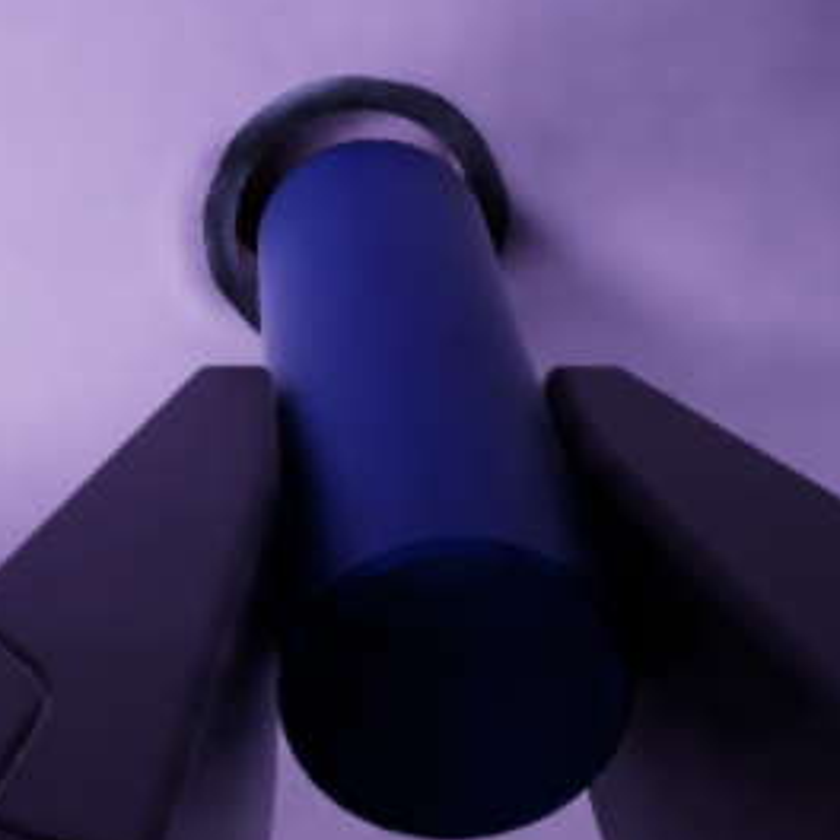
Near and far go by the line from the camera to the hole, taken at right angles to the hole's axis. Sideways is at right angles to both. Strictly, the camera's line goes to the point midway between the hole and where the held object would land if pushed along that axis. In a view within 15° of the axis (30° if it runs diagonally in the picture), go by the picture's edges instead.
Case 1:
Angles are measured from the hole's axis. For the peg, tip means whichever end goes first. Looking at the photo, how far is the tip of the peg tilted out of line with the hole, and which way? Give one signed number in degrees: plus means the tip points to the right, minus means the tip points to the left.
5°
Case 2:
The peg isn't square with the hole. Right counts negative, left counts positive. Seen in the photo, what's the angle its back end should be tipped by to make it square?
-5°
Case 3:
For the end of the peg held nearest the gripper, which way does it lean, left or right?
left
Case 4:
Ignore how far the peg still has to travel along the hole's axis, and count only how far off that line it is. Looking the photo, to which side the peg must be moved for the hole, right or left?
Left
